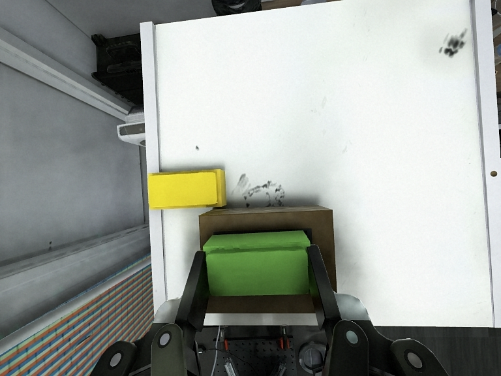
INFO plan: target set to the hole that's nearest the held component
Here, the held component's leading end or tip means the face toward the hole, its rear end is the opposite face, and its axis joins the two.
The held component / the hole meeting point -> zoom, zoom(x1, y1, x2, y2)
zoom(160, 150, 360, 350)
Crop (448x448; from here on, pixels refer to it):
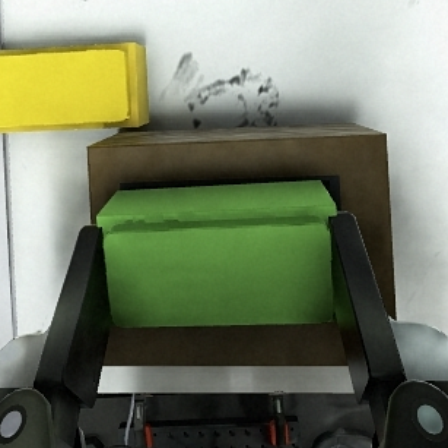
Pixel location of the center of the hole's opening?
(230, 234)
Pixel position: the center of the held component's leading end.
(220, 234)
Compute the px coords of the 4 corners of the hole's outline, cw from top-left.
(129, 187), (329, 180), (335, 283), (134, 286)
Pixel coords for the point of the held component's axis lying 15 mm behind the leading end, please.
(218, 259)
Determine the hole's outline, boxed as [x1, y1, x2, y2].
[129, 180, 335, 286]
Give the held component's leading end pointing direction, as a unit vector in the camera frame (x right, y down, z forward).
[0.08, -0.09, 0.99]
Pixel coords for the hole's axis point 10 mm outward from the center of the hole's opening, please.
(229, 247)
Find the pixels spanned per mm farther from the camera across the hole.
3.1
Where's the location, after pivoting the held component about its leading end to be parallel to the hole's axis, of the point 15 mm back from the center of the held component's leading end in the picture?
(218, 254)
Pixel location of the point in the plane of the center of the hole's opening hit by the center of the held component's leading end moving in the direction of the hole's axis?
(220, 231)
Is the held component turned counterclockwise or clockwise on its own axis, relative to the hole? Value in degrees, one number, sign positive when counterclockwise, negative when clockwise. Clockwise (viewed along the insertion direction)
1
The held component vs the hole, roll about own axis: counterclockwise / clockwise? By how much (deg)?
1 degree counterclockwise
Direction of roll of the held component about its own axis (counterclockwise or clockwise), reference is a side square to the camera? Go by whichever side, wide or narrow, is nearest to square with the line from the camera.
counterclockwise
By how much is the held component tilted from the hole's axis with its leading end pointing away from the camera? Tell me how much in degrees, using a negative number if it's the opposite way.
-5
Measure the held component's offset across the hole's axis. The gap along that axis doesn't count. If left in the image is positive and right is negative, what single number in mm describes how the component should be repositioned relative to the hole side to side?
-3 mm
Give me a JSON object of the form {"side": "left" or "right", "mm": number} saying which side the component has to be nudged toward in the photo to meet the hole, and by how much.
{"side": "right", "mm": 3}
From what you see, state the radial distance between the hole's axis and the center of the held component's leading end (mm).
3
